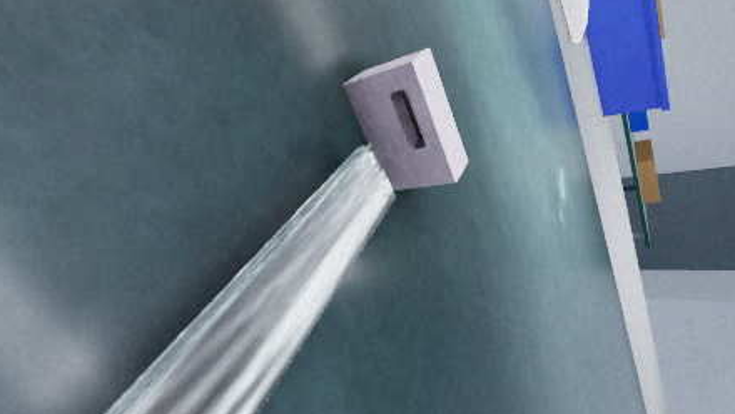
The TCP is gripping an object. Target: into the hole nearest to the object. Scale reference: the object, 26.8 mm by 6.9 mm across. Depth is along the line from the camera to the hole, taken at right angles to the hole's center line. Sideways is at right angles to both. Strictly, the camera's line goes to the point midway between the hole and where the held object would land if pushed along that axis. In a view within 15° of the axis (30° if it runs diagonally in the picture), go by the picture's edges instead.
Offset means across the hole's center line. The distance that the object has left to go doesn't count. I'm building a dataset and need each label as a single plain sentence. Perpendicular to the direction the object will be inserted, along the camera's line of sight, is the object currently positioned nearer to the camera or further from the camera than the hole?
It is positioned further from the camera.
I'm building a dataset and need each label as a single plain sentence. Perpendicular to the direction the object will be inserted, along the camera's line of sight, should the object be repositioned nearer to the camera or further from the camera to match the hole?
It should be repositioned nearer to the camera.
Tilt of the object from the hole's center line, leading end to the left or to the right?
left
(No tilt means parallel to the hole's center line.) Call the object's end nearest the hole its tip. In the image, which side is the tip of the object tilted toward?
Left
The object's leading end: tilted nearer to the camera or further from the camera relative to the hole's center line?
further
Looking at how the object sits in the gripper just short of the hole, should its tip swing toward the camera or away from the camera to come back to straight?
Its tip should swing 4° toward the camera.
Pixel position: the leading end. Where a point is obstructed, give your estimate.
[377, 172]
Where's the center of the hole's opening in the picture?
[407, 120]
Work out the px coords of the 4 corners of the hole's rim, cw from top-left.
[388, 93], [404, 88], [426, 147], [410, 149]
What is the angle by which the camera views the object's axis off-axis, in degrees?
37
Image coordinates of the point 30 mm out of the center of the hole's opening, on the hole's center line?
[378, 151]
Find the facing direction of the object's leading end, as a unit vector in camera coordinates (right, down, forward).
[0.39, -0.48, 0.78]
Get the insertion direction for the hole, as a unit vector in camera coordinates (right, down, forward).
[0.46, -0.49, 0.74]
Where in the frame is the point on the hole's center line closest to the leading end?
[384, 144]
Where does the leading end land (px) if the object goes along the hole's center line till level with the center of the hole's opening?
[400, 146]
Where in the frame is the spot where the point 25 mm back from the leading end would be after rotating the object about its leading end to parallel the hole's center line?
[348, 205]
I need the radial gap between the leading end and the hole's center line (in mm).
14.1
